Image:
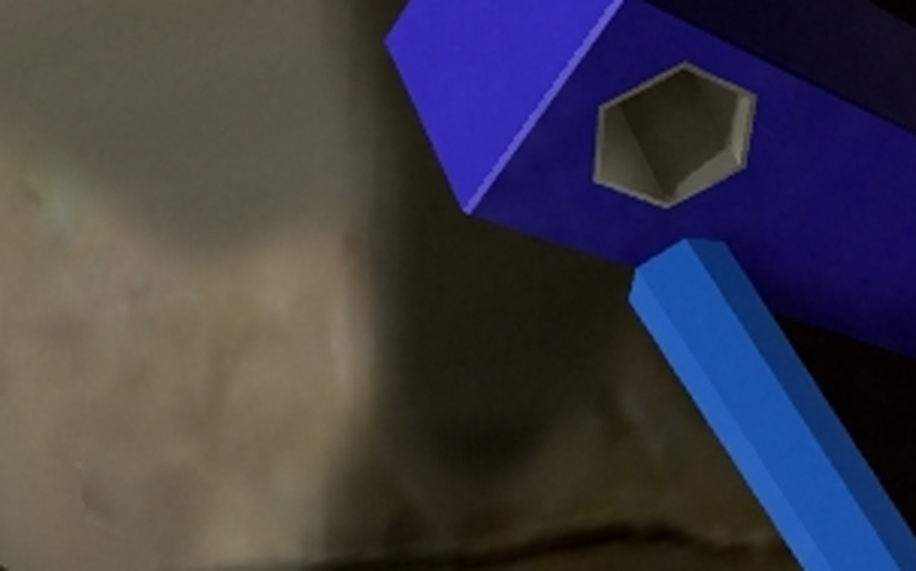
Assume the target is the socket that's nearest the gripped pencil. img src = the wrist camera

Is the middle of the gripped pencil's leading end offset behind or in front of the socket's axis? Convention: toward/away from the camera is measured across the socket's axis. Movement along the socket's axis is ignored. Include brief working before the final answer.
Leading end at (676, 270), socket at (675, 138)
Gap along the axis ≈ 13.9 mm
Pushed straight in, it lands at (615, 146)
Its miss has a component of 15.1 px toward the viewer
Scale that way ≈ 8.96 px/mm
Offset = 15.1 / 8.96 = 1.7 mm
So: In front
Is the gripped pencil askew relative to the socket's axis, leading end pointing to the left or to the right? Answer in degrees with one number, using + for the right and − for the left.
-6
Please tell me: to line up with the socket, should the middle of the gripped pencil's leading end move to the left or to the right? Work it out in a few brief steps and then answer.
Leading end at (676, 270), socket at (675, 138)
Gap along the axis ≈ 13.9 mm
Pushed straight in, it lands at (615, 146)
Its miss has a component of 57.5 px to the left
Scale that way ≈ 11.63 px/mm
Offset = 57.5 / 11.63 = 4.9 mm
So: Right
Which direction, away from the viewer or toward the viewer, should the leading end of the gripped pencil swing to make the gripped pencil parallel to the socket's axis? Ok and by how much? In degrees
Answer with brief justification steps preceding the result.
If it were straight, the gripped pencil would be seen about 51° from end-on
It's seen about 65° from end-on
Its rear end leans 65 - 51 = 14° away from the viewer, so its leading end points toward the viewer
So: 14° away
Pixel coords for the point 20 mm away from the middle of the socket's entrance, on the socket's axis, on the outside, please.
(764, 315)
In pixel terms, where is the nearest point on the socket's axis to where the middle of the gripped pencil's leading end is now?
(737, 260)
